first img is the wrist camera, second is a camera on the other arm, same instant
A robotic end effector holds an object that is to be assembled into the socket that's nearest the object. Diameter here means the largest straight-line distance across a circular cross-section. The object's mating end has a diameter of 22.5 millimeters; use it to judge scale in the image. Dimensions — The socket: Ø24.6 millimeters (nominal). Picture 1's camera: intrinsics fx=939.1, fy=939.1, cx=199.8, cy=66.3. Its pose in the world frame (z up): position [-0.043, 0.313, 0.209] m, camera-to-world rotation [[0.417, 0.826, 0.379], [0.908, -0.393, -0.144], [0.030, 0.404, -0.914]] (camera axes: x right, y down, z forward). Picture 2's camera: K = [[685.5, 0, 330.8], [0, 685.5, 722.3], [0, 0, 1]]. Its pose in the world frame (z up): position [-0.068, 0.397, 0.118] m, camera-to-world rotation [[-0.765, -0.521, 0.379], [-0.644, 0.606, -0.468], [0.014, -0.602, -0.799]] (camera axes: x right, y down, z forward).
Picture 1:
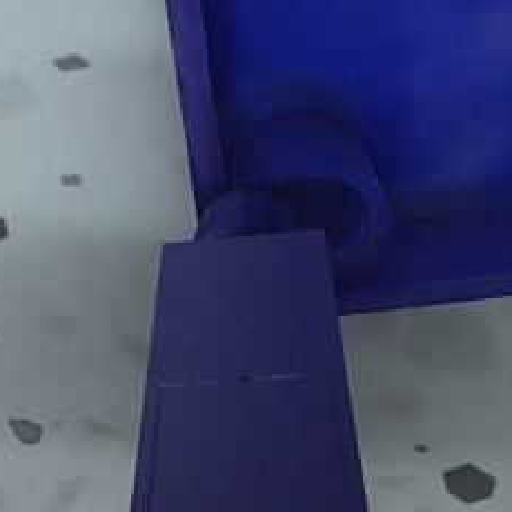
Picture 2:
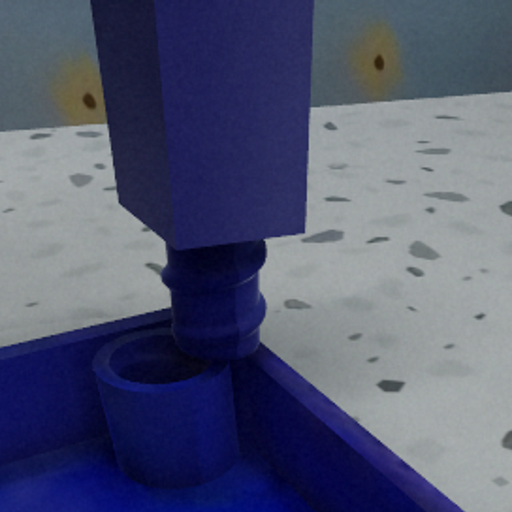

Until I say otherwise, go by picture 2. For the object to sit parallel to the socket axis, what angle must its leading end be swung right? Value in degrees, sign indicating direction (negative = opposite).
4
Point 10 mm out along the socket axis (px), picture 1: (320, 252)
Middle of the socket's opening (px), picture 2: (161, 358)
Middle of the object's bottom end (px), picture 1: (249, 227)
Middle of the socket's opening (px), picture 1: (313, 225)

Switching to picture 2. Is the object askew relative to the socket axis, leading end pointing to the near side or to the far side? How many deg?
Near side, 1°
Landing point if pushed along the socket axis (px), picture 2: (218, 349)

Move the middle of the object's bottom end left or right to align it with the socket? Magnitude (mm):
Left, 14 mm

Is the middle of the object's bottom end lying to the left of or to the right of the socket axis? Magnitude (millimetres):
Right, 14 mm

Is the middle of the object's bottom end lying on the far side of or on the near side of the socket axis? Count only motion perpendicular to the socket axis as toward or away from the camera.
Far side
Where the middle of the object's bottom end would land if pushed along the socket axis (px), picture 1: (249, 223)
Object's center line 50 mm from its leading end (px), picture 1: (254, 395)
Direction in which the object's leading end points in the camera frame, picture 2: [-0.07, 0.62, 0.78]
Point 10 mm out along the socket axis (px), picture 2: (153, 314)
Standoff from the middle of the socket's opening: 2 mm
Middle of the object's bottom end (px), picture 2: (217, 342)
